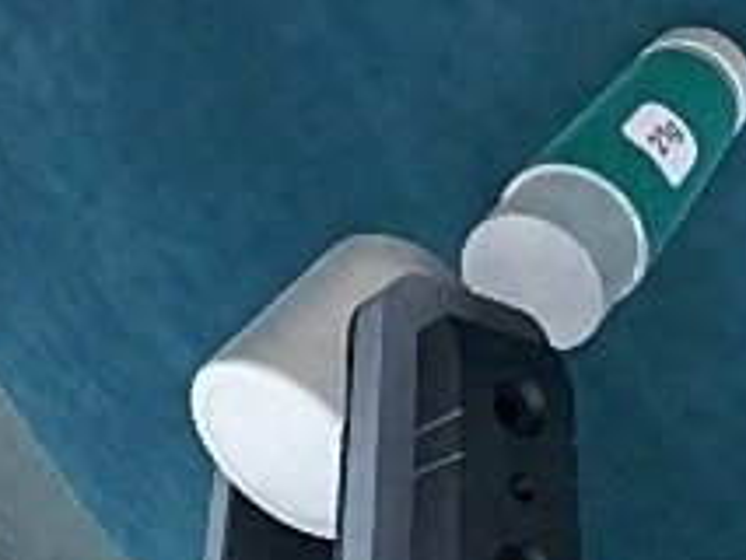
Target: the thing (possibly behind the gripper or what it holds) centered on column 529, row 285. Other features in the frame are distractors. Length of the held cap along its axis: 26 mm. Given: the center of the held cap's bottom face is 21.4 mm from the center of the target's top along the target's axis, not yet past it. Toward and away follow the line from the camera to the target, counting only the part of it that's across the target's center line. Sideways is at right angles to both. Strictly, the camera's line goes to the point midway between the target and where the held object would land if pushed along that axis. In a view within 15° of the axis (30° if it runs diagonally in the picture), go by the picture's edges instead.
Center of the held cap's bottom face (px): (403, 321)
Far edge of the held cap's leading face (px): (362, 367)
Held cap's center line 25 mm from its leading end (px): (285, 451)
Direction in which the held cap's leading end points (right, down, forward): [0.50, -0.44, 0.75]
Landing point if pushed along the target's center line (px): (486, 240)
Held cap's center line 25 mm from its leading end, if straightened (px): (278, 440)
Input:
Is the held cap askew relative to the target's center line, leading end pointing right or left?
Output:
Left
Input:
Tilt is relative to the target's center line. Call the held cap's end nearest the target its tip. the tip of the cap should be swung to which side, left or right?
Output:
right
